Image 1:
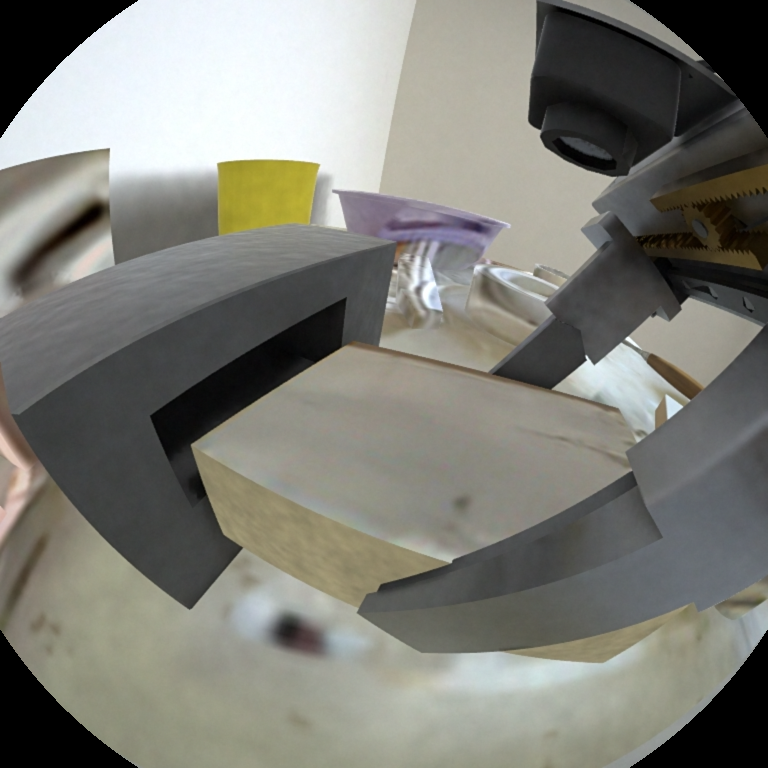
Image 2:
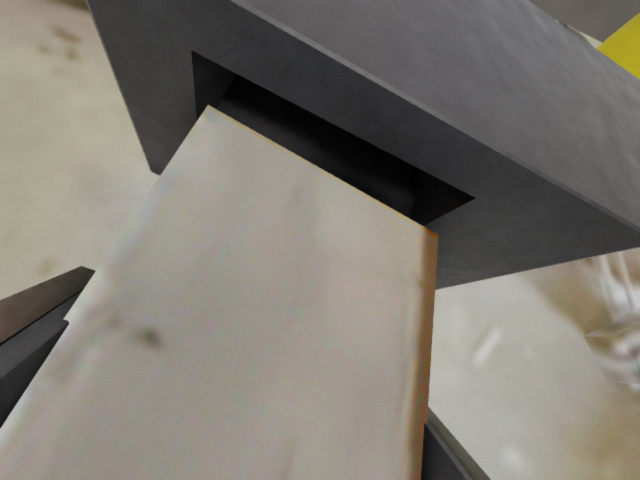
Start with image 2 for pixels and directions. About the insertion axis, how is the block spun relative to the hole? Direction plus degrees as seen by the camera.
CW 6°
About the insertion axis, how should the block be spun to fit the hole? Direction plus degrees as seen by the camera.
CCW 6°
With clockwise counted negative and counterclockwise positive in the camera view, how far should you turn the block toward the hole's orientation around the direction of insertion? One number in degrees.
+6°
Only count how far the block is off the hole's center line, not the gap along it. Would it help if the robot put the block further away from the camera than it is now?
No
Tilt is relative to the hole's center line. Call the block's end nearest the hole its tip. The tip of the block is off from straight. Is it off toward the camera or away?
away
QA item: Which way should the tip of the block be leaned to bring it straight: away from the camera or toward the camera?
The tip should be leaned 7° toward the camera.
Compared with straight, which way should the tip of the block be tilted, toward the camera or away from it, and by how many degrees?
Toward the camera, 7°
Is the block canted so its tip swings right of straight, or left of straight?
Left
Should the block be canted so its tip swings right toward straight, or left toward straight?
Right
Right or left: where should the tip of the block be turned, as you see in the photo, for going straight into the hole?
right
